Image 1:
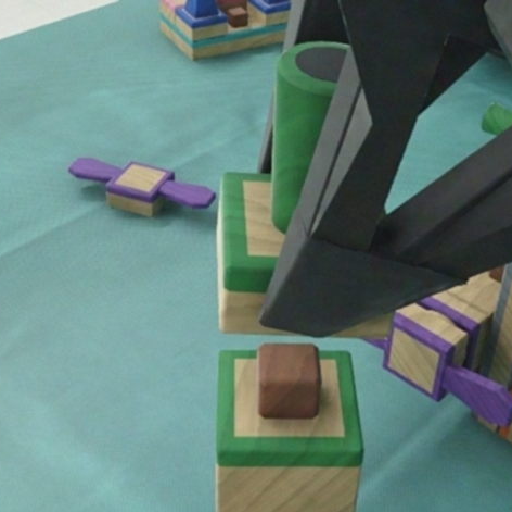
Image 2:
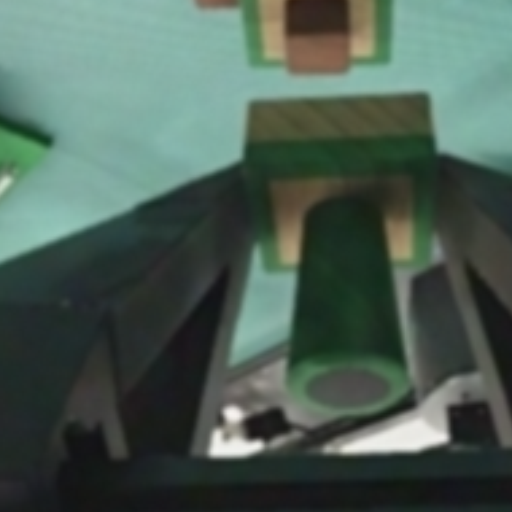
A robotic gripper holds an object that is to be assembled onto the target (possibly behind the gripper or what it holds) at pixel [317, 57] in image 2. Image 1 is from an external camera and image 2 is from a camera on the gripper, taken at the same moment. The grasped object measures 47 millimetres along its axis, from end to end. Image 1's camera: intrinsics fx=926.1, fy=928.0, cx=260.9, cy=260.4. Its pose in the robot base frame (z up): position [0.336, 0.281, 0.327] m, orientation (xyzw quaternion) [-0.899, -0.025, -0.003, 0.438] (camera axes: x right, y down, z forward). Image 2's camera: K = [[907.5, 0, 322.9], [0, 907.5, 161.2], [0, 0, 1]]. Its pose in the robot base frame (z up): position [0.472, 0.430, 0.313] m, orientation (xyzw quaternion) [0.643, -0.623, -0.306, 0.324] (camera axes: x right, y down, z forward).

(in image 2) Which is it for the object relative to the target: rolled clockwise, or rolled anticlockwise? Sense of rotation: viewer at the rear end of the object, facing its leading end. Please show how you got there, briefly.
Across its leading end, its midline runs from (256, 156) to (428, 149)
Matched to the target, that would run from (256, 155) to (428, 151)
So it's rolled about 2° anticlockwise
=> Anticlockwise

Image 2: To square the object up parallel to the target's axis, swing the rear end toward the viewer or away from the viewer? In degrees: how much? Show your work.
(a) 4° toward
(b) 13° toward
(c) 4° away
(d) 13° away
Leading end at (342, 153)
30 mm back along its center line: (345, 292)
If it were straight, that would be at (346, 299)
The difference has a component of 6.7 px toward the viewer
At about 3.0 px/mm, that's 6.7 / 3.0 = 2.2 mm
Its rear end leans asin(2.2 / 30) = 4° that way, so its leading end points away from the viewer
=> c

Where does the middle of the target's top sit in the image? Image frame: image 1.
(289, 359)

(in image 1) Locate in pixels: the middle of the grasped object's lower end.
(297, 285)

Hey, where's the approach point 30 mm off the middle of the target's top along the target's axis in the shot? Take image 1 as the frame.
(296, 248)

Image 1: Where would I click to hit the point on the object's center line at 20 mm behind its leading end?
(311, 200)

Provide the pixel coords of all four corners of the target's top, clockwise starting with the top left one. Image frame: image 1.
(259, 339), (317, 339), (321, 381), (260, 380)

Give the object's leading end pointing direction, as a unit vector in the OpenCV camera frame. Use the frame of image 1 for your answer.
[-0.10, 0.79, 0.61]

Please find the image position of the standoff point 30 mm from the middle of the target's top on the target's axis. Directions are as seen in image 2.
(318, 179)

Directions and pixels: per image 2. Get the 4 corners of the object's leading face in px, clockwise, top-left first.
(245, 95), (431, 86), (426, 203), (265, 210)

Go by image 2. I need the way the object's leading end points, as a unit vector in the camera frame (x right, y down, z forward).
[0.00, -0.75, 0.66]

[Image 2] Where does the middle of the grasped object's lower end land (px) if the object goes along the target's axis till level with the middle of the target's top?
(339, 56)

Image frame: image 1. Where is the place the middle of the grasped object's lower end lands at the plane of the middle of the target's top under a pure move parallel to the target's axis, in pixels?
(292, 374)

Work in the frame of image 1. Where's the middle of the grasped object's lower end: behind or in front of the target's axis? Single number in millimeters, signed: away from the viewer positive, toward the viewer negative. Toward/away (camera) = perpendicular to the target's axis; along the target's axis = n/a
-4.3

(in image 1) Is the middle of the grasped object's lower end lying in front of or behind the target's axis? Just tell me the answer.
In front
